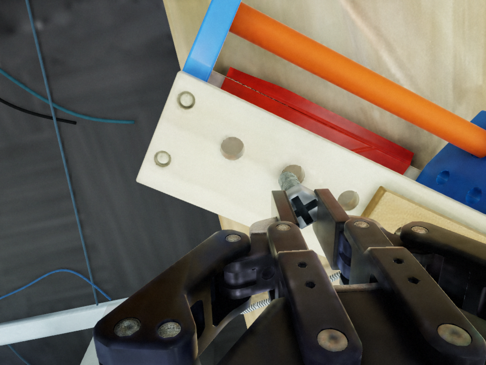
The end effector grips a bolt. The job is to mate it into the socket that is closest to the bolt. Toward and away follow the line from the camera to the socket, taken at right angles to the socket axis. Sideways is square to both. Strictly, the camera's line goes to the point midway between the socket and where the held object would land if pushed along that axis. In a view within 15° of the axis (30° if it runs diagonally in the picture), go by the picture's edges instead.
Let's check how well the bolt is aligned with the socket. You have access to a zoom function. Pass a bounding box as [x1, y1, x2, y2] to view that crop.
[230, 120, 330, 220]
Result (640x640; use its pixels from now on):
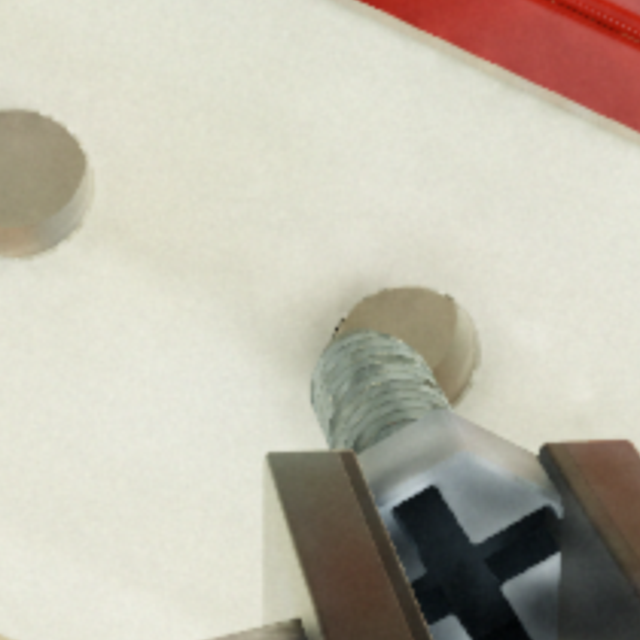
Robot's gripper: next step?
Tilt the bolt's back end 2° away from the camera, pivoting on its leading end. Move the bolt 4.1 mm right and 2.3 mm away from the camera. Then push it straight in.
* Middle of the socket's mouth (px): x=404, y=357
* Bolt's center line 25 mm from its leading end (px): x=402, y=454
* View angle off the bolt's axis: 20°
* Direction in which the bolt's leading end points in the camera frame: [-0.03, -0.32, 0.95]
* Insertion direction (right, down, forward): [-0.04, -0.36, 0.93]
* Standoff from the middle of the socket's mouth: 1.8 mm
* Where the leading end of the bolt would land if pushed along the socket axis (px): x=354, y=356
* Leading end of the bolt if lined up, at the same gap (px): x=407, y=364
